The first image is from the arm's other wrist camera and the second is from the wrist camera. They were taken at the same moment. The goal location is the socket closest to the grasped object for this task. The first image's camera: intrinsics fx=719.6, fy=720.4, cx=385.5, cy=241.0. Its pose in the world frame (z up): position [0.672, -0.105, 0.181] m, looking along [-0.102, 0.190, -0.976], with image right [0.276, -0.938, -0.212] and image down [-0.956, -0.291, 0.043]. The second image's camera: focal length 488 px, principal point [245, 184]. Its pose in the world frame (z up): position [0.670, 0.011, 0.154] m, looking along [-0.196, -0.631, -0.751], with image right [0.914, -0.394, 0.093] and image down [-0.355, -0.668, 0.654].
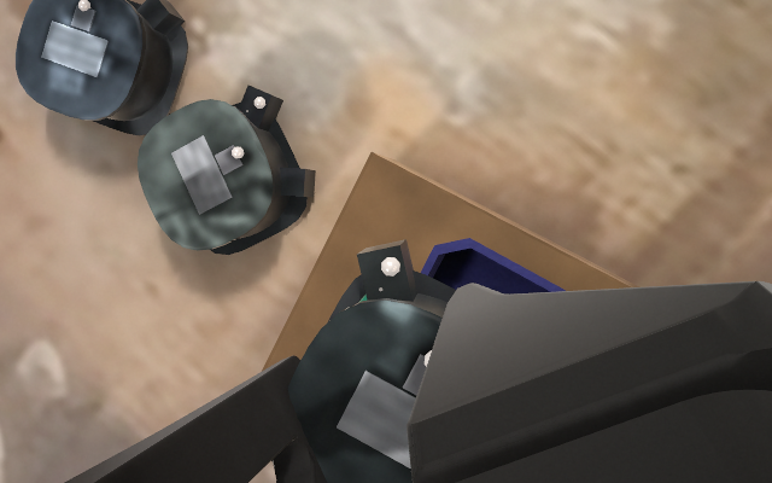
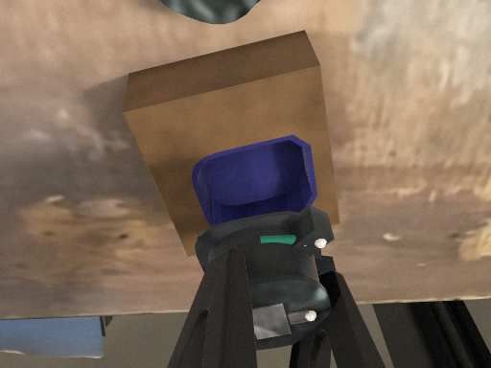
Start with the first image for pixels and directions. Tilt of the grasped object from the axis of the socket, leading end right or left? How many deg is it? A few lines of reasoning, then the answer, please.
Leading end at [422, 373]
20 mm back along its center line: [409, 413]
If it were straight, that would be at [399, 404]
The difference has a component of 9.2 px right
At about 6.96 px/mm, that's 9.2 / 6.96 = 1.3 mm
Its rear end leans asin(1.3 / 20) = 4° that way, so its leading end points left
So: 4° left
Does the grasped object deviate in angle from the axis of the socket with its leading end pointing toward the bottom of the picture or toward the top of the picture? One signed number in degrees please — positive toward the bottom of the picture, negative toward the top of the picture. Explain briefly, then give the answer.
Leading end at [422, 373]
20 mm back along its center line: [409, 413]
If it were straight, that would be at [399, 404]
The difference has a component of 9.1 px toward the bottom of the picture
At about 7.0 px/mm, that's 9.1 / 7.0 = 1.3 mm
Its rear end leans asin(1.3 / 20) = 4° that way, so its leading end points toward the top of the picture
So: -4
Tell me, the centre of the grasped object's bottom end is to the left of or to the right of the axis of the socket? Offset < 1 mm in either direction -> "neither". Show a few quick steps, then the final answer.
Leading end at [422, 373], socket at [482, 355]
Gap along the axis ≈ 36.6 mm
Pushed straight in, it lands at [449, 335]
Its miss has a component of 32.8 px left
Scale that way ≈ 4.61 px/mm
Offset = 32.8 / 4.61 = 7.1 mm
So: left
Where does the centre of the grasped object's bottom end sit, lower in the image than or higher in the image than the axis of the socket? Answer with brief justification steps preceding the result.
Leading end at [422, 373], socket at [482, 355]
Gap along the axis ≈ 36.6 mm
Pushed straight in, it lands at [449, 335]
Its miss has a component of 18.1 px toward the top of the picture
Scale that way ≈ 4.57 px/mm
Offset = 18.1 / 4.57 = 4.0 mm
So: higher
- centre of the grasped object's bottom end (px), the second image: [266, 253]
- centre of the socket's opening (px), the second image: [257, 189]
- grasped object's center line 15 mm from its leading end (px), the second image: [272, 299]
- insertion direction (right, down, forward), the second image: [-0.09, -0.65, 0.75]
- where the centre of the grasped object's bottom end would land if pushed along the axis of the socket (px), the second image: [253, 172]
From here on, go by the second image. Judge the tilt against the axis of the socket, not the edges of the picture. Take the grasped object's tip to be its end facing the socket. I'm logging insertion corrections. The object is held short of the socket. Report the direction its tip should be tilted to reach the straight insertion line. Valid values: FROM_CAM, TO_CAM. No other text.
FROM_CAM
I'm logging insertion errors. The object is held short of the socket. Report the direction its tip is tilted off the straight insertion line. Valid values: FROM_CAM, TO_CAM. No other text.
TO_CAM
